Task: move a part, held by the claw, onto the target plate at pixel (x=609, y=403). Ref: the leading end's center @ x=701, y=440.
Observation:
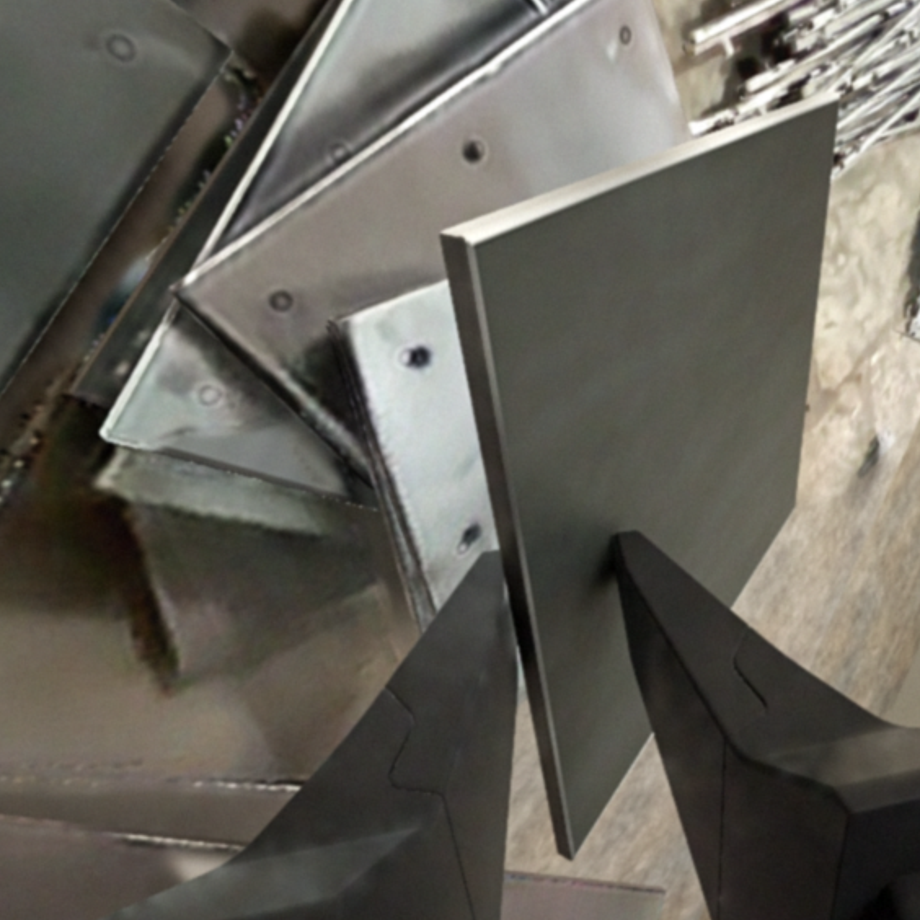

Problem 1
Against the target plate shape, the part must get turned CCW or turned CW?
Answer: CCW
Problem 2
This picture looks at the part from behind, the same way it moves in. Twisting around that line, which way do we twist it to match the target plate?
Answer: Counterclockwise.
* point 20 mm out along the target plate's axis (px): x=664, y=424
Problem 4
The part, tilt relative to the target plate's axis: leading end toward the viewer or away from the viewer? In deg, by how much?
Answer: 11° toward
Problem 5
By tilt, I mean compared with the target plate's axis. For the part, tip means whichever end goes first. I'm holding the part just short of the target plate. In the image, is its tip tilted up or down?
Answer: Down
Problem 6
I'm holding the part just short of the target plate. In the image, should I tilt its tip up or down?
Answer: Up
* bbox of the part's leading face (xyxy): [435, 91, 825, 854]
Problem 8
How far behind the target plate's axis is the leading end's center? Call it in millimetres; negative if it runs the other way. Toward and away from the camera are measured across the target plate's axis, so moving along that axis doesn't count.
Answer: -15.8
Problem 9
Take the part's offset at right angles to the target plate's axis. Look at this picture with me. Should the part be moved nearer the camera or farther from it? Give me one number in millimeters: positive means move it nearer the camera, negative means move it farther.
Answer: -15.8 mm
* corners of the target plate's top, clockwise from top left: x=330, y=322, x=740, y=171, x=747, y=442, x=457, y=669
